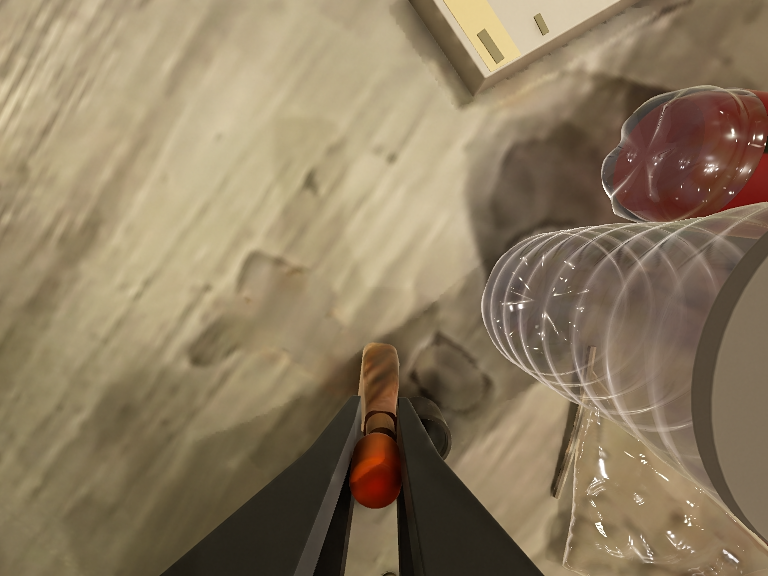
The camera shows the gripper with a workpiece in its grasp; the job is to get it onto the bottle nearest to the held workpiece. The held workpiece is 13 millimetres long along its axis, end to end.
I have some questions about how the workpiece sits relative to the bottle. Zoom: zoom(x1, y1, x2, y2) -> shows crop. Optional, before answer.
zoom(310, 390, 430, 510)
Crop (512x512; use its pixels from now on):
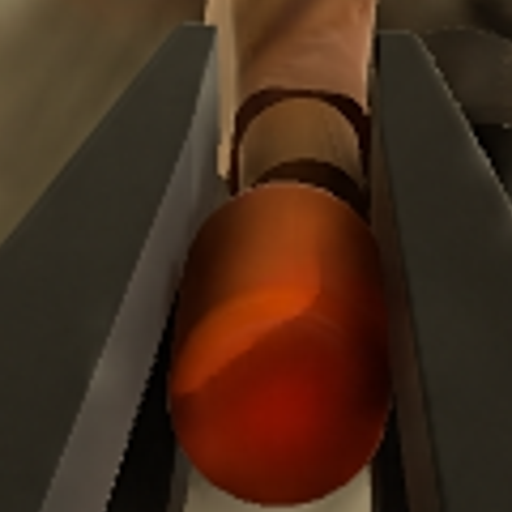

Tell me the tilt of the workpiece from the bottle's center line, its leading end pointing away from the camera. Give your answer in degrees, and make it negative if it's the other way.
3.5

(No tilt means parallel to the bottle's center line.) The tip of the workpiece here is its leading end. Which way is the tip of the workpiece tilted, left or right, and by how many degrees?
Right, 2.7 degrees

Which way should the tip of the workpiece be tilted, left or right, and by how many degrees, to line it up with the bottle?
Left, 2.7 degrees

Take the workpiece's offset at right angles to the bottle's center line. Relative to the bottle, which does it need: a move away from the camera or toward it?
away
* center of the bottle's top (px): [304, 222]
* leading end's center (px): [285, 274]
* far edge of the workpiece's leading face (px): [290, 374]
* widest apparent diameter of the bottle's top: 132 px
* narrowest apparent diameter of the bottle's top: 125 px
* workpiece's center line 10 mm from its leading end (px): [280, 370]
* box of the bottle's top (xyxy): [237, 158, 369, 284]
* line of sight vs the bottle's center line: 29.7°
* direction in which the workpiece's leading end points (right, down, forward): [0.00, -0.02, 1.00]
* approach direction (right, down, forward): [-0.05, -0.08, 1.00]
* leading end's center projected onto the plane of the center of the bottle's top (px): [280, 178]
